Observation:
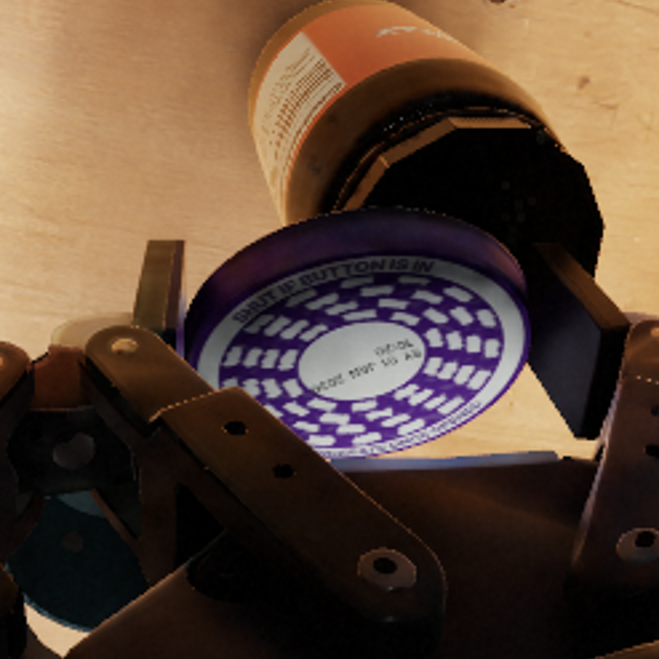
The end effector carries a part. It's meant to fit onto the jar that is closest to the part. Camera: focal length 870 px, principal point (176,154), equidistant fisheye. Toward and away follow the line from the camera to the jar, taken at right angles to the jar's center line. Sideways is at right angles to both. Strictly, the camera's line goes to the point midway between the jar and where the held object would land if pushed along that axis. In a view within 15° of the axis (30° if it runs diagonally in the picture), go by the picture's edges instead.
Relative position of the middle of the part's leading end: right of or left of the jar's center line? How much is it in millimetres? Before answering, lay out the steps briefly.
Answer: Leading end at (357,333), jar at (476,263)
Gap along the axis ≈ 12.6 mm
Pushed straight on, it lands at (344,302)
Its miss has a component of 133.7 px left
Scale that way ≈ 4.85 px/mm
Offset = 133.7 / 4.85 = 27.6 mm
=> left, 27.6 mm
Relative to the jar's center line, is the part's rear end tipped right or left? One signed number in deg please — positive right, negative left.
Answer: -13
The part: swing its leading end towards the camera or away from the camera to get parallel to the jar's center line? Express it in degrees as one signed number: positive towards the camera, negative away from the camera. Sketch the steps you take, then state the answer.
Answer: Leading end at (357,333)
10 mm back along its center line: (364,375)
If it were straight, that would be at (368,361)
The difference has a component of 12.0 px away from the camera
At about 4.4 px/mm, that's 12.0 / 4.4 = 2.7 mm
Its rear end leans asin(2.7 / 10) = 16° that way, so its leading end points towards the camera
=> -16
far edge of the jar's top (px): (525,362)
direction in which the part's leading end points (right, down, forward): [0.02, -0.63, 0.78]
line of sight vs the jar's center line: 33°
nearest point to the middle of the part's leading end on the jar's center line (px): (496,291)
